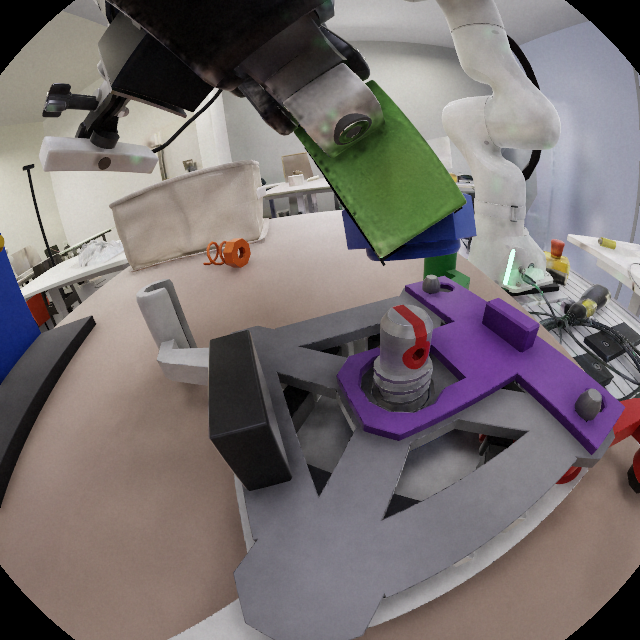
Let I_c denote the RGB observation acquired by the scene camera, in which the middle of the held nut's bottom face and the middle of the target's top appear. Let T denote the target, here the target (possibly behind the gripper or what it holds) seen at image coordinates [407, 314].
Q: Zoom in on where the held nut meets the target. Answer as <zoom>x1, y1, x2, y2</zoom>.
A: <zoom>340, 220, 480, 360</zoom>
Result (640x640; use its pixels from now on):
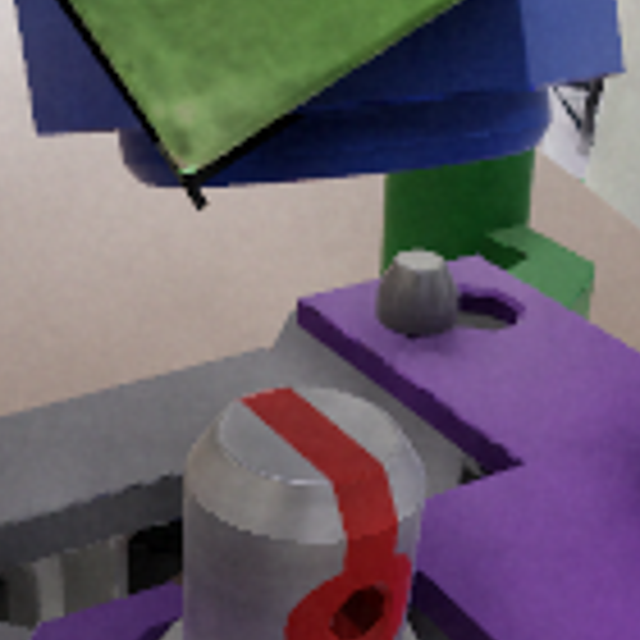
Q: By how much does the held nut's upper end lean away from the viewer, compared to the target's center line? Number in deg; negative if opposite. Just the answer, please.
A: 15
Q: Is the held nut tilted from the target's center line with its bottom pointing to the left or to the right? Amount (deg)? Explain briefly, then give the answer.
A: Bottom at (339, 160)
10 mm back along its center line: (318, 5)
If it were straight, that would be at (341, 8)
The difference has a component of 23.0 px to the left
At about 15.88 px/mm, that's 23.0 / 15.88 = 1.4 mm
Its upper end leans asin(1.4 / 10) = 8° that way, so its bottom points to the right
Answer: Right, 8°
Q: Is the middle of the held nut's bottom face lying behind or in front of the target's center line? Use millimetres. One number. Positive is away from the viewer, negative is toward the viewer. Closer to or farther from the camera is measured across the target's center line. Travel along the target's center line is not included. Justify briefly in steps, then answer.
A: Bottom at (339, 160), target at (307, 430)
Gap along the axis ≈ 15.4 mm
Pushed straight on, it lands at (330, 371)
Its miss has a component of 60.1 px away from the viewer
Scale that way ≈ 7.46 px/mm
Offset = 60.1 / 7.46 = 8.1 mm
Answer: 8.1
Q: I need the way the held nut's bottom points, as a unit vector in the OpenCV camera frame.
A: [0.17, 0.95, 0.26]
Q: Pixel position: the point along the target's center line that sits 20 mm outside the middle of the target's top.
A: (318, 129)
